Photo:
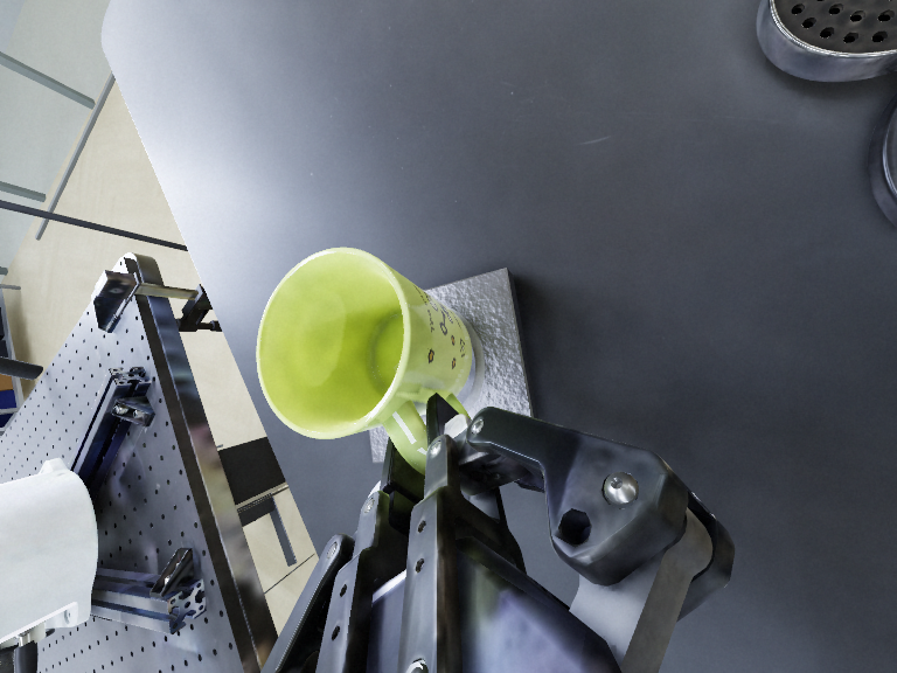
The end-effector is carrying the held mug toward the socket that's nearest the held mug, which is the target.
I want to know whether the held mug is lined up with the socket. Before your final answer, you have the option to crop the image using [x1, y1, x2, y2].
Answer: [210, 240, 500, 530]
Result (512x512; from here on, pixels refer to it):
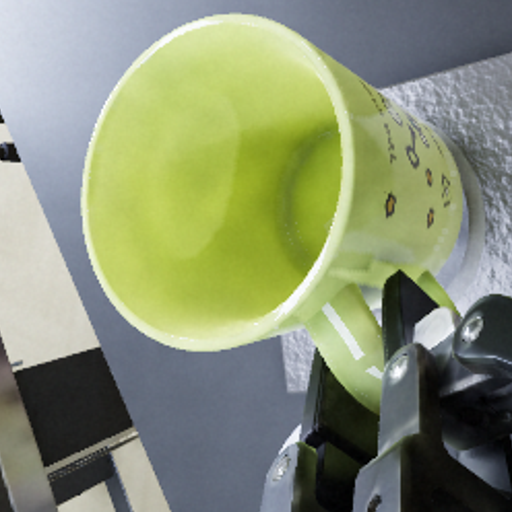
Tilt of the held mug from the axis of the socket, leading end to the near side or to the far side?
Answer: Far side
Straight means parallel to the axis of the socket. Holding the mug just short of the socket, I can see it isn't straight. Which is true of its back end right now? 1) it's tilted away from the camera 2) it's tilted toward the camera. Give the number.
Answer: 2
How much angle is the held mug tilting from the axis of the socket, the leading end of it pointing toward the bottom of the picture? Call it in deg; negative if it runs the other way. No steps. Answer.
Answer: 6
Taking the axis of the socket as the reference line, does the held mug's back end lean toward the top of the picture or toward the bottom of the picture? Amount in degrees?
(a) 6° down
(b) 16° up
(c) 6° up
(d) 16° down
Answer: c
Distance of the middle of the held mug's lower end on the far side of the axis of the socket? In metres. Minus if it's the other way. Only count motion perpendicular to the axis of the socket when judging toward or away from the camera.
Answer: -0.001
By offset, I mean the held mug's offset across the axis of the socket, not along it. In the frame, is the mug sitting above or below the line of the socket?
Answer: Above
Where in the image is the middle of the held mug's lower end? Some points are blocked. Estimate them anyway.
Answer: [368, 204]
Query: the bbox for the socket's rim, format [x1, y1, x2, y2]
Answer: [295, 124, 468, 319]
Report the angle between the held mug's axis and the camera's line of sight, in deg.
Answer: 26°
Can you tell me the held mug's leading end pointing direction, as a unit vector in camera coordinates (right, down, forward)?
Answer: [0.35, 0.14, 0.93]
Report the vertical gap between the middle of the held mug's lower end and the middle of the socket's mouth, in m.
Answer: 0.008 m
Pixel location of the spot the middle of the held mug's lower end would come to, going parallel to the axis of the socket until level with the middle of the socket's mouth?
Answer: [376, 204]
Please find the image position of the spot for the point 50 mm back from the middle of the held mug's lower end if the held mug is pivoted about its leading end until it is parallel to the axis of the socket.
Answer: [296, 209]
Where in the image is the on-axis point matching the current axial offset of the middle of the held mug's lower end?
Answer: [367, 222]
